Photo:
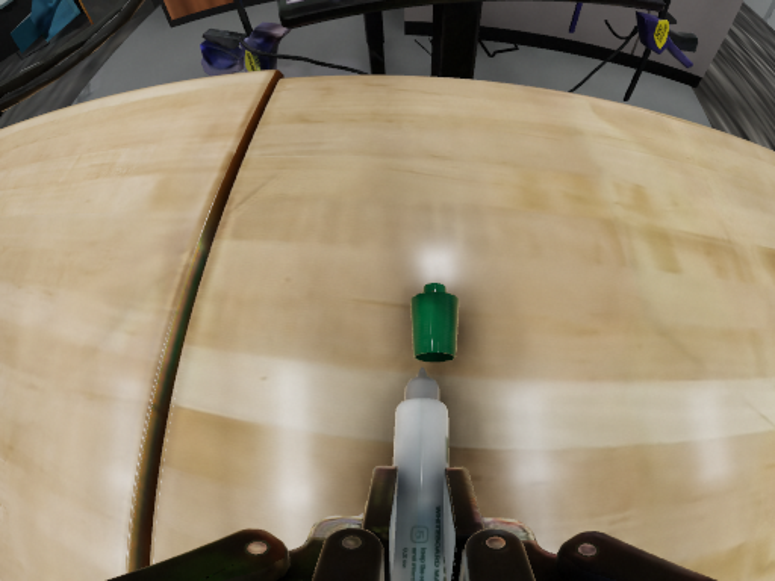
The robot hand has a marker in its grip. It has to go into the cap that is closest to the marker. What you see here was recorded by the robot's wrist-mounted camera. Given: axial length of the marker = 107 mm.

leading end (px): [422, 367]
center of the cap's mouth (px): [434, 357]
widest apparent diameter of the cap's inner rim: 39 px
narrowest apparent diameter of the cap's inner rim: 9 px
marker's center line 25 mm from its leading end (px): [421, 434]
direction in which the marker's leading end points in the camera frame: [0.05, -0.78, 0.63]
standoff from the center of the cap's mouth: 3.3 mm
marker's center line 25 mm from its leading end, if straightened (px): [420, 437]
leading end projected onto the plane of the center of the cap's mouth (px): [422, 358]
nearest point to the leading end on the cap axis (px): [434, 366]

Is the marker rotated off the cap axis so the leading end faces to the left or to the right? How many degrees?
0.6° left

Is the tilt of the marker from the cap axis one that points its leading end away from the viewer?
yes

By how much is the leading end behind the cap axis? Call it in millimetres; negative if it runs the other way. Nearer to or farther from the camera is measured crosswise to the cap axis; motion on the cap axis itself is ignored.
2.1
